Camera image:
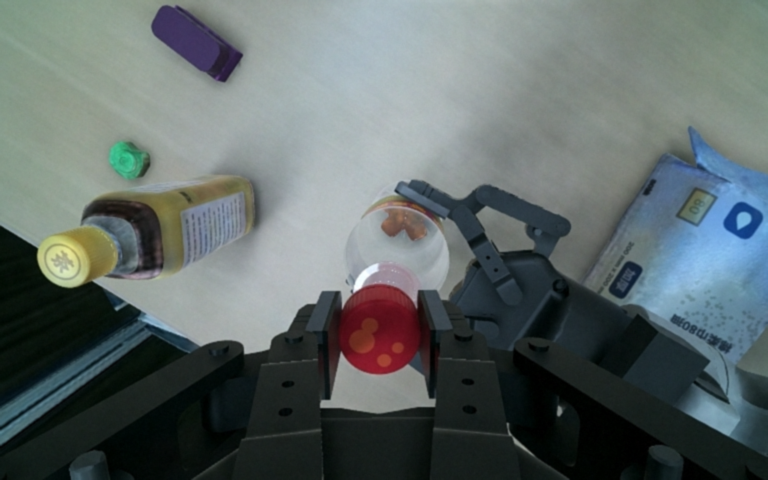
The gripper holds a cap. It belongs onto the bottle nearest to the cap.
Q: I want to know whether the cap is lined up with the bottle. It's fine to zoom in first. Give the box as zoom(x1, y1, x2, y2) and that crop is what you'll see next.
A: zoom(310, 250, 460, 400)
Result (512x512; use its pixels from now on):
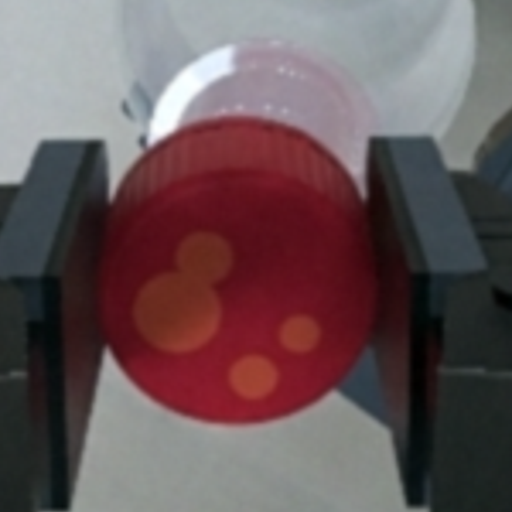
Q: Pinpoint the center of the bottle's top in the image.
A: (254, 195)
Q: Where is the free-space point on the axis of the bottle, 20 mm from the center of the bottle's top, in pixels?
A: (241, 263)
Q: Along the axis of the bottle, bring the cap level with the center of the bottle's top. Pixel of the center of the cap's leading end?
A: (253, 159)
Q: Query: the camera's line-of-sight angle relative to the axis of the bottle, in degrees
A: 23
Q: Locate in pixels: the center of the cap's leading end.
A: (237, 239)
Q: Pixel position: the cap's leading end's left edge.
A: (106, 217)
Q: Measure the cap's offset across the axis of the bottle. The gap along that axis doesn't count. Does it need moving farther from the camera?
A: Yes.
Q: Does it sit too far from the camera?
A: No.
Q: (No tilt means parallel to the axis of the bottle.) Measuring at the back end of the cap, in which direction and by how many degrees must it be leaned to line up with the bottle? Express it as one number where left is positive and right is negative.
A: +6°
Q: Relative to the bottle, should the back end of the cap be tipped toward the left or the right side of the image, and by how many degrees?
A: Toward the left side, 6 degrees
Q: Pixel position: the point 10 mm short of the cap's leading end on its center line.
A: (238, 279)
